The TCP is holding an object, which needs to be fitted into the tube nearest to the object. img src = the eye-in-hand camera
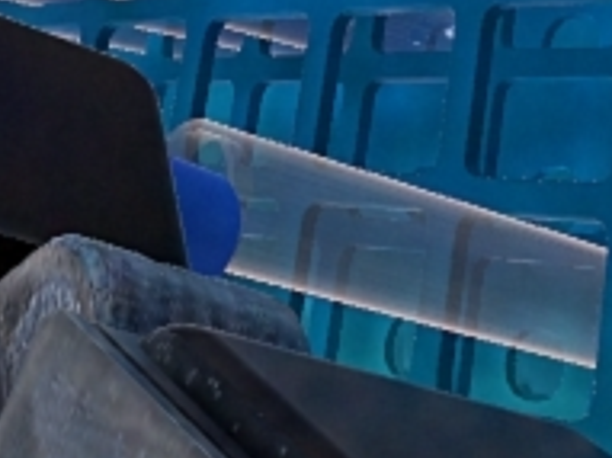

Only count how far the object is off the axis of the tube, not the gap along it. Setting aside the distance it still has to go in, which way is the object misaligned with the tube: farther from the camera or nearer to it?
Nearer
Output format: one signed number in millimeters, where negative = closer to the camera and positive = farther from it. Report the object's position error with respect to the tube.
-6
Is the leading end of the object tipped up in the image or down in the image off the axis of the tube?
Down
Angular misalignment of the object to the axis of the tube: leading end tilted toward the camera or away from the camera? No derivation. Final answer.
Toward
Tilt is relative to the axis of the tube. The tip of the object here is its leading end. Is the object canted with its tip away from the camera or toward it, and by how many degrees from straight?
Tip toward the camera, 10°
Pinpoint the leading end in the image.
(210, 237)
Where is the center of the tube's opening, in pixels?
(187, 187)
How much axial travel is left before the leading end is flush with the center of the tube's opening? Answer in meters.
0.002 m
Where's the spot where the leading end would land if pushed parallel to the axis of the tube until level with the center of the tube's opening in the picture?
(225, 241)
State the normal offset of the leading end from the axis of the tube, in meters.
0.007 m
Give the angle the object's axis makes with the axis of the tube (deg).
11°
